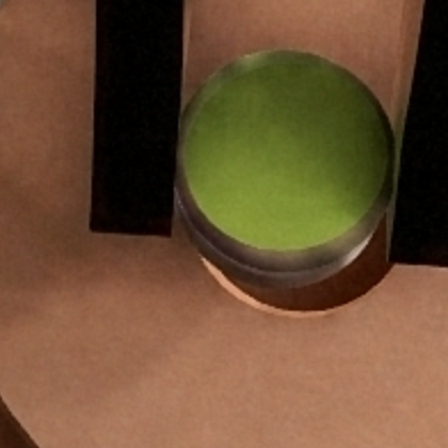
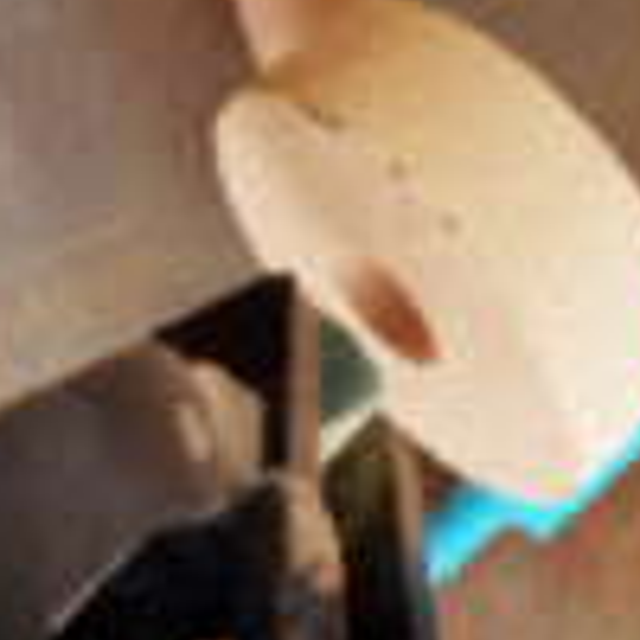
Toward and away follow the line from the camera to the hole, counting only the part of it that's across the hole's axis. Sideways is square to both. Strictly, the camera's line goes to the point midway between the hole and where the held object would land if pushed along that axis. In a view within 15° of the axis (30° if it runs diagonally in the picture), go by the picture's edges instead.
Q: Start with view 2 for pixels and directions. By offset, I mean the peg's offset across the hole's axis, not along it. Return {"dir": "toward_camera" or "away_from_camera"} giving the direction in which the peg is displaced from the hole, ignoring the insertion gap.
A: {"dir": "toward_camera"}
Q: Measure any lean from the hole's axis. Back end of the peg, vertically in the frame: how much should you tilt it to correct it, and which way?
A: 6°, up
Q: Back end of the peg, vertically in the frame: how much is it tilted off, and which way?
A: 6°, down
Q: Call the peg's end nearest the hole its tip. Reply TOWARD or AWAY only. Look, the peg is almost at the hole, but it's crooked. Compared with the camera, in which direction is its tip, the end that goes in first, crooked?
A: AWAY
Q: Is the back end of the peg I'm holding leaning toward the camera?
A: Yes.
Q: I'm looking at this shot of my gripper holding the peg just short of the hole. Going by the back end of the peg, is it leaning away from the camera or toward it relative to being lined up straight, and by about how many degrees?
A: Toward the camera, 4°
